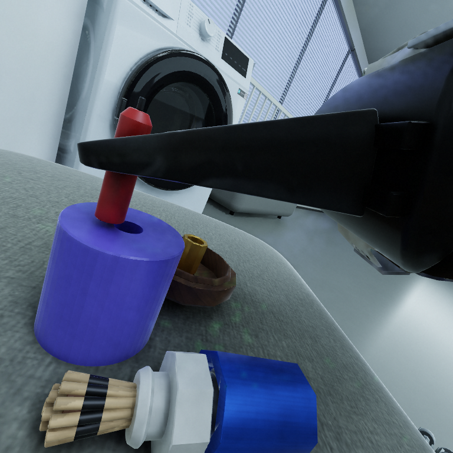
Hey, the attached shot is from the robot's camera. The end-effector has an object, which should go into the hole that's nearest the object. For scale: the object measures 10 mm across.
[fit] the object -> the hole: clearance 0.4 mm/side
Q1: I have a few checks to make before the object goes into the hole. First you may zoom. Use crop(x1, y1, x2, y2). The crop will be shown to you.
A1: crop(40, 150, 180, 290)
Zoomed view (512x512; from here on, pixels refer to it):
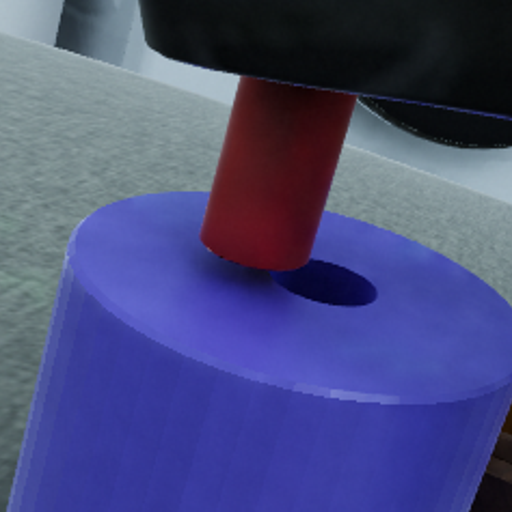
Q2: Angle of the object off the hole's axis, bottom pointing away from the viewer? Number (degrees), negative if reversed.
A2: 0.8
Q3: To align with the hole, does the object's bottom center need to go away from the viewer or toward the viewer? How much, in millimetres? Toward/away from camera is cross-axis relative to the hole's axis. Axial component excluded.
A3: Away, 2.1 mm
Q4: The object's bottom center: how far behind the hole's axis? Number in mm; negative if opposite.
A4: -2.1
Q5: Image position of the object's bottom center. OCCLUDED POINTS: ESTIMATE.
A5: (255, 249)
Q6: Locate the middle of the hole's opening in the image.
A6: (324, 281)
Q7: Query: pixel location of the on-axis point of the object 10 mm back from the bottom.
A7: (281, 155)
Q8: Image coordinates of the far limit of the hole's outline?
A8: (328, 262)
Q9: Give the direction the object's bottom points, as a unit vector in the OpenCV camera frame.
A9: [-0.38, 0.88, 0.28]
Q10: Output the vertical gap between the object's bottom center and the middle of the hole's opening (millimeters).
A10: 2.4 mm
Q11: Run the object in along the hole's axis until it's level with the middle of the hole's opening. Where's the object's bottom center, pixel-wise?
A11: (248, 270)
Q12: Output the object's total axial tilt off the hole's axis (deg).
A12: 0.9 deg
